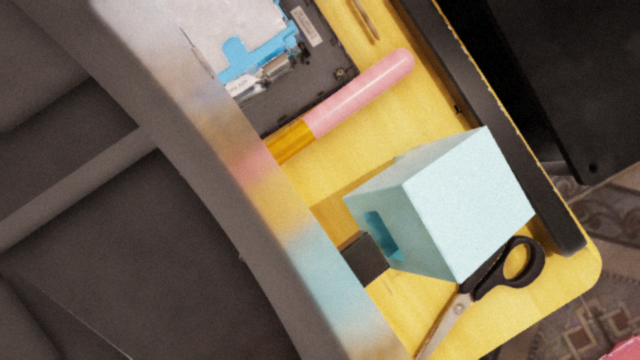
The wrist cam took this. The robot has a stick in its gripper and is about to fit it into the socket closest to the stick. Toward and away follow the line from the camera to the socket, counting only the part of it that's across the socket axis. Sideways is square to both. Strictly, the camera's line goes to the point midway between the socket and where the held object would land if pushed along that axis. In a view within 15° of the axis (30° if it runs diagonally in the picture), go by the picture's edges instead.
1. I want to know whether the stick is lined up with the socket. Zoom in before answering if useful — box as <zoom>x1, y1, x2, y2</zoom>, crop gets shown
<zoom>330, 190, 440, 300</zoom>
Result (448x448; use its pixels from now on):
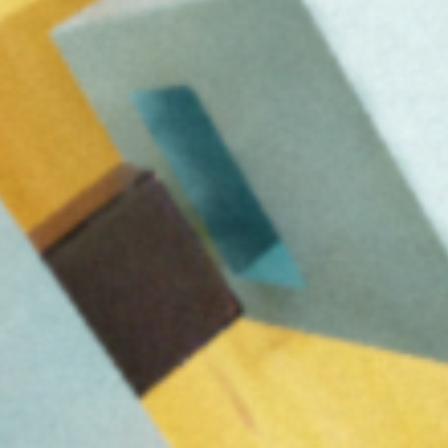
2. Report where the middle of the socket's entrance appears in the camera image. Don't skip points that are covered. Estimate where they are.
(214, 186)
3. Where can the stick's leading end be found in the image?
(186, 233)
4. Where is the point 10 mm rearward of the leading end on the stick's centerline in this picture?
(110, 290)
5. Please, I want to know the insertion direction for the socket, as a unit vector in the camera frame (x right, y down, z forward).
[0.80, -0.49, 0.35]
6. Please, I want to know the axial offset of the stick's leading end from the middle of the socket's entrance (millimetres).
3.8 mm
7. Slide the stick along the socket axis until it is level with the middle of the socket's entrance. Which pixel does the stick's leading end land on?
(212, 213)
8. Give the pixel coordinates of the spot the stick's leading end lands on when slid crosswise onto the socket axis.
(187, 206)
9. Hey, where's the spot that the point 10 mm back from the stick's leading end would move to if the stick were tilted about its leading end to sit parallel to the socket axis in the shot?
(113, 288)
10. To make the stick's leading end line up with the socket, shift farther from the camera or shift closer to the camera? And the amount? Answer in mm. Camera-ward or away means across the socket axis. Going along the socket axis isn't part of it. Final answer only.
closer, 4.6 mm
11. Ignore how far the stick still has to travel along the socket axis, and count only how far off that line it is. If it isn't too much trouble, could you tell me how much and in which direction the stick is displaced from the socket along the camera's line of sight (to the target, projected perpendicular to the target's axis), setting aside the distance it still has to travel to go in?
4.6 mm away from the camera
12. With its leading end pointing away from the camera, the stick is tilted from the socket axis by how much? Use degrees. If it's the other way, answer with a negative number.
-11
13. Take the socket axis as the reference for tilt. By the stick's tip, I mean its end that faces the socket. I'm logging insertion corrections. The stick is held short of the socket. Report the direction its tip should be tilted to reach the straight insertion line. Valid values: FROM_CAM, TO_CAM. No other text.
FROM_CAM
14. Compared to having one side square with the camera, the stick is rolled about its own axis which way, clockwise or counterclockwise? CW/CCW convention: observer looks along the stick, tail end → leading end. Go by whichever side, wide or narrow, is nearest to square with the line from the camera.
clockwise
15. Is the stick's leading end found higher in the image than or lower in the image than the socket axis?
lower
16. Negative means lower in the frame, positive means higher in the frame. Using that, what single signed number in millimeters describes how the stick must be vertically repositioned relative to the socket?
+2.0 mm
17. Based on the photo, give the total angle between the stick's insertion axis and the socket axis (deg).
11°
